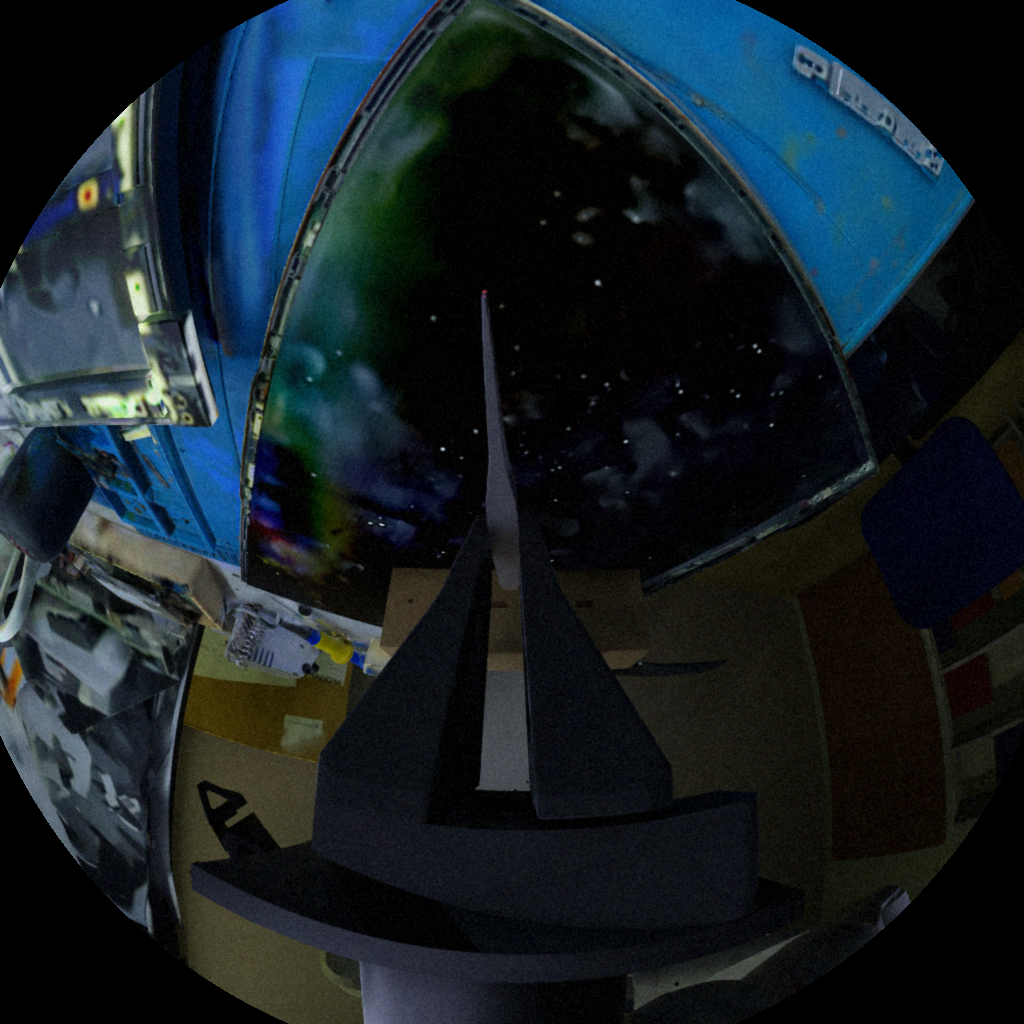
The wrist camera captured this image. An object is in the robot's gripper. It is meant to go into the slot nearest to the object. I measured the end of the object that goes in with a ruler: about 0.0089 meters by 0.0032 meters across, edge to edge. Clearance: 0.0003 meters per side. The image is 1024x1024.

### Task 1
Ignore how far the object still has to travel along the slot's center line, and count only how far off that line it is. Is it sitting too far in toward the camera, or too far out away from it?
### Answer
Too far in toward the camera
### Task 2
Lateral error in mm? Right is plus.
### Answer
7 mm
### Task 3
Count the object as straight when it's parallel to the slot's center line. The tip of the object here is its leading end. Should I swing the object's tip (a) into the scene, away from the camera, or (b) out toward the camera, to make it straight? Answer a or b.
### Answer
b
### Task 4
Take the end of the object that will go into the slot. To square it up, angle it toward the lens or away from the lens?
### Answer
Toward the lens
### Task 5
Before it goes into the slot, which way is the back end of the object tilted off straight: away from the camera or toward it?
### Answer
The back end is tilted 6° toward the camera.
